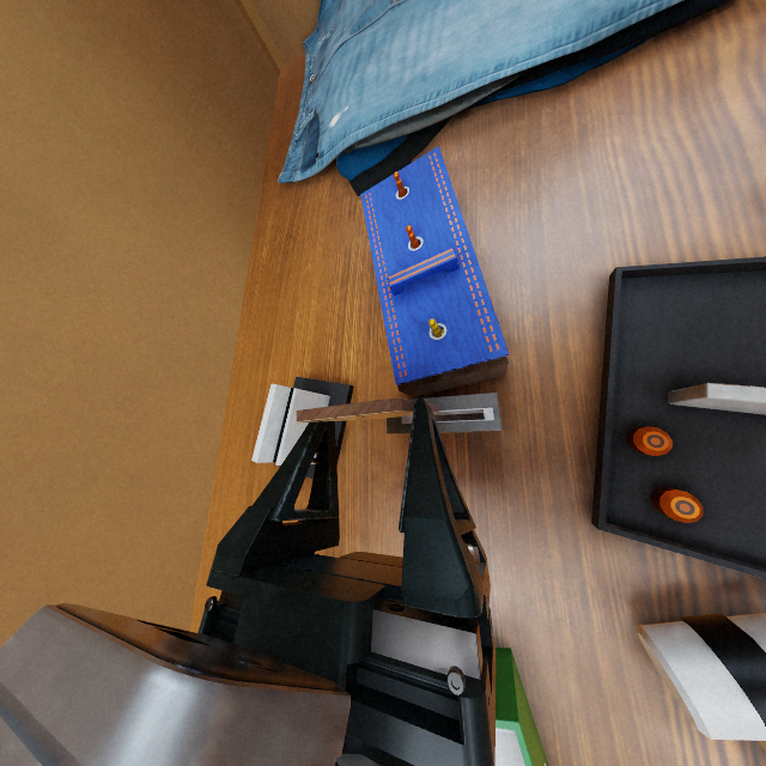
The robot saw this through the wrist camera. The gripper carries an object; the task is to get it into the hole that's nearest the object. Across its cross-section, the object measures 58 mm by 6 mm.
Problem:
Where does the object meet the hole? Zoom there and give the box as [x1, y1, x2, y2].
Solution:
[270, 260, 550, 540]
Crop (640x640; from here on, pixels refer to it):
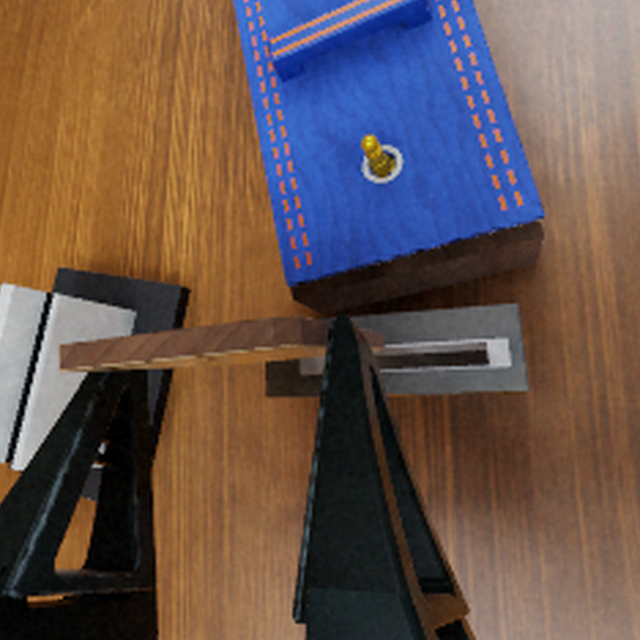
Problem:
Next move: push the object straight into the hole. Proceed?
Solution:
Not yet. Tilt the object's back end 4.2° toward the top of the picture, pivoting on its leading end. Twist it 2.4° clockwise, as seen from its back end. Move the object 0.0322 m to the right and 0.0039 m toward the bottom of the picture. Then push it straight in.
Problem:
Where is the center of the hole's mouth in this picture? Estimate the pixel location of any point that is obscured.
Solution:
(396, 358)
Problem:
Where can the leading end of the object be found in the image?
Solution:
(307, 349)
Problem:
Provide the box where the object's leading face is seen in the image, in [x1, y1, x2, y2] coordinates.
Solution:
[242, 333, 379, 363]
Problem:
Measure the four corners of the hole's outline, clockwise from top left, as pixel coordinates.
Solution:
(315, 351), (486, 341), (489, 365), (316, 372)
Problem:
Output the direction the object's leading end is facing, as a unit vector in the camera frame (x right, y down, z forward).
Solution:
[0.38, 0.12, 0.92]
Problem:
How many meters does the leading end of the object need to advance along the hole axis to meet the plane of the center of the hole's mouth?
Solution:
Hard to tell when looking along the axis: roughly 0.0000 to 0.0160 m. A side view would help.
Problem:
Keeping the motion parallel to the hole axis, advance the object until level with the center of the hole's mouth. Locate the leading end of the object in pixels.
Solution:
(309, 350)
